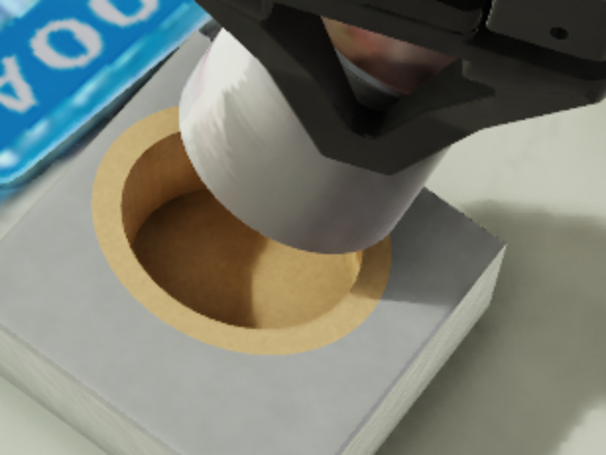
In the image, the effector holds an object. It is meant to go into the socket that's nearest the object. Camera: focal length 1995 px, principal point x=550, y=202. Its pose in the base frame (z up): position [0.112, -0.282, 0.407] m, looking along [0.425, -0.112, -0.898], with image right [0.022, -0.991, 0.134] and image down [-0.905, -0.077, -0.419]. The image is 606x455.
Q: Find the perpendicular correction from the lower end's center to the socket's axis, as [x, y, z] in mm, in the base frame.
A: [-10.1, 9.3, 0.0]

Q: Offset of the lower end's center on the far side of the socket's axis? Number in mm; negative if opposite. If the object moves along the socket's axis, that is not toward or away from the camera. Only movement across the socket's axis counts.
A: +9.4

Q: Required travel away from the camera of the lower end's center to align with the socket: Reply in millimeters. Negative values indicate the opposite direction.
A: -9.4

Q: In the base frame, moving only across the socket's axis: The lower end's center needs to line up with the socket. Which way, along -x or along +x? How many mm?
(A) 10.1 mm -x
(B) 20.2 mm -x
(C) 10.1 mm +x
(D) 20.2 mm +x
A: A

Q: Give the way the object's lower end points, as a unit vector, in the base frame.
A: [-0.03, 0.28, -0.96]

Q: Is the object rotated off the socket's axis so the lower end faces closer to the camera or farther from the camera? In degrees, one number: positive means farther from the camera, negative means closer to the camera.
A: -1

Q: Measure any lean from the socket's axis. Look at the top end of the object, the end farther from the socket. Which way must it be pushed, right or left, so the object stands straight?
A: Left

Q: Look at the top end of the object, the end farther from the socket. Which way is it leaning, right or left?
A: Right
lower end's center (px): x=293, y=150
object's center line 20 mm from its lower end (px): x=325, y=105
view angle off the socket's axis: 24°
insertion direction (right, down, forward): [-0.13, 0.42, 0.90]
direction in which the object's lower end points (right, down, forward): [-0.41, 0.41, 0.82]
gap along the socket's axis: 15.4 mm
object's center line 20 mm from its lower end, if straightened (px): x=295, y=103
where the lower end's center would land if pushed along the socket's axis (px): x=292, y=183
